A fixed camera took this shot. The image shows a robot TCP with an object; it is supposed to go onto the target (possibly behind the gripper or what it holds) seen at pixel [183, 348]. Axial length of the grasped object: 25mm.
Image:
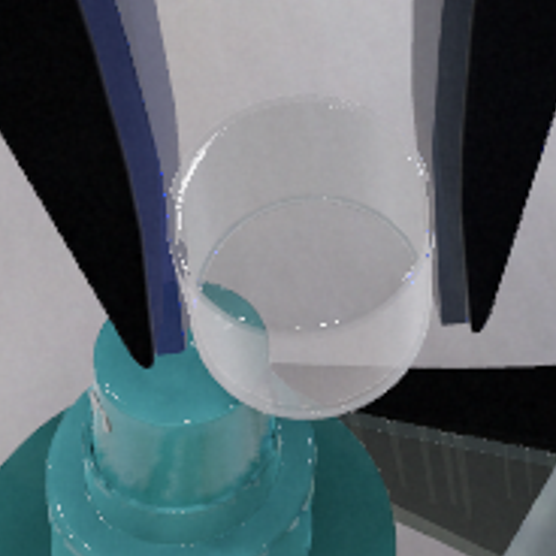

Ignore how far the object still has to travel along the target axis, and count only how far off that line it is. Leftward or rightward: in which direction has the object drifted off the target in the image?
Rightward

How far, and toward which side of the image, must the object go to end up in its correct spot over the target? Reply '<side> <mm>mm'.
left 10.6mm

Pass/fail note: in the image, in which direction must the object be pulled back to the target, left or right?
Left

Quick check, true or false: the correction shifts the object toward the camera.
True

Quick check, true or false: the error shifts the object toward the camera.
False

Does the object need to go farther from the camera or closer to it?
Closer to the camera, by 2.9 mm.

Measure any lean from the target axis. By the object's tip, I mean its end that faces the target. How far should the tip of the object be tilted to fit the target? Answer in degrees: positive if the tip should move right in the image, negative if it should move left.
-5°

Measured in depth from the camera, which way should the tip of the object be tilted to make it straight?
Toward the camera

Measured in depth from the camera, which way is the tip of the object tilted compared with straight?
Away from the camera
